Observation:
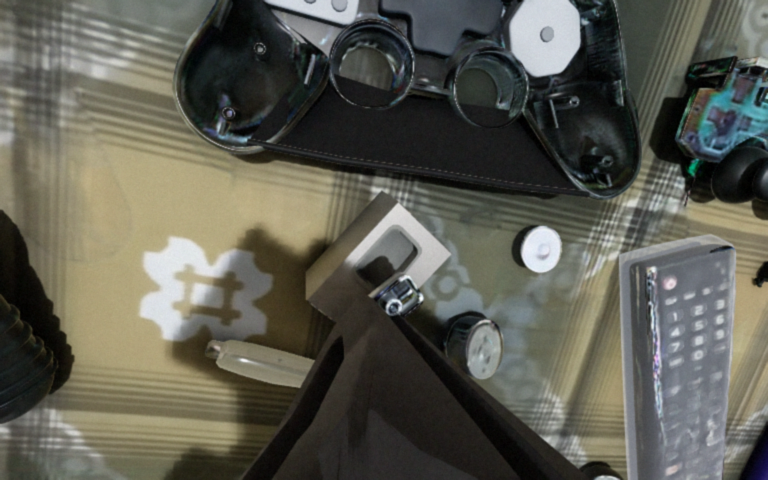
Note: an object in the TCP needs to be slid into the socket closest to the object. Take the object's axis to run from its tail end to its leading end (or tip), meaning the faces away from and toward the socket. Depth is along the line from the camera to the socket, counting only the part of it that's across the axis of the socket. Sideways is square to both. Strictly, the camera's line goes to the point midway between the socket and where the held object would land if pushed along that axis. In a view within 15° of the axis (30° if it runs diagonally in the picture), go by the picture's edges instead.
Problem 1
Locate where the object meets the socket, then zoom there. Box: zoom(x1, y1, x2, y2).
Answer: zoom(250, 170, 450, 370)
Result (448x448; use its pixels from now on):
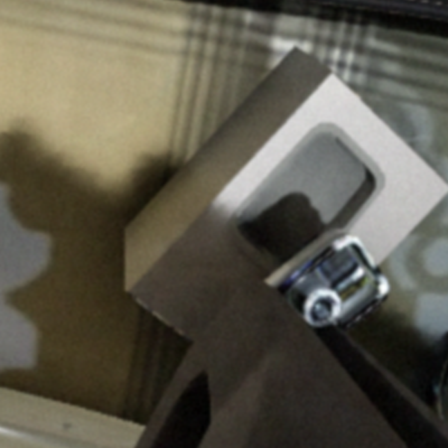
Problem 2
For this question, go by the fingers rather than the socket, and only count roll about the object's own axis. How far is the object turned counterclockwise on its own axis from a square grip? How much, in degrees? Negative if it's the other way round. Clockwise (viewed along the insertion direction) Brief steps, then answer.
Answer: Across its leading end, its midline runs from [243, 342] to [357, 251]
Square in the fingers, that would run from [261, 357] to [341, 235]
So it's rolled about 20° clockwise
=> -20
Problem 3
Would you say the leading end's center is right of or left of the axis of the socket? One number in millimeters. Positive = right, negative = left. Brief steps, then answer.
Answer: Leading end at [301, 296], socket at [308, 204]
Gap along the axis ≈ 25.9 mm
Pushed straight in, it lands at [269, 230]
Its miss has a component of 47.0 px left
Scale that way ≈ 6.27 px/mm
Offset = 47.0 / 6.27 = 7.5 mm
=> -7.5
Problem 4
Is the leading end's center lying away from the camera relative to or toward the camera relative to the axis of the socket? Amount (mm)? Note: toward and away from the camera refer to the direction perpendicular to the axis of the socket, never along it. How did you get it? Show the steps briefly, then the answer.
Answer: Leading end at [301, 296], socket at [308, 204]
Gap along the axis ≈ 25.9 mm
Pushed straight in, it lands at [269, 230]
Its miss has a component of 2.7 px away from the camera
Scale that way ≈ 5.83 px/mm
Offset = 2.7 / 5.83 = 0.5 mm
=> away, 0.5 mm
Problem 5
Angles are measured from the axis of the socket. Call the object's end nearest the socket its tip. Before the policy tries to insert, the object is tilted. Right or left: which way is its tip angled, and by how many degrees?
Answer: Left, 9 degrees
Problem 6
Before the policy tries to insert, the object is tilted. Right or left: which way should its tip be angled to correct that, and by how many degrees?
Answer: Right, 9 degrees
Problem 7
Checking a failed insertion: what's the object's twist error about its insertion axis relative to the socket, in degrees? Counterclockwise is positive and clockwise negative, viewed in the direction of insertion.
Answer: -13°
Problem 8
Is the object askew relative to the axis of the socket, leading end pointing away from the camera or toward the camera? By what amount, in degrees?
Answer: away, 2 deg
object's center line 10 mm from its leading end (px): [327, 320]
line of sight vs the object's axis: 25 deg
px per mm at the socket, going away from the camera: 5.8
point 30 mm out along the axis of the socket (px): [357, 276]
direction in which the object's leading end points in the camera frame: [-0.31, -0.14, 0.94]
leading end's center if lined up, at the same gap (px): [349, 264]
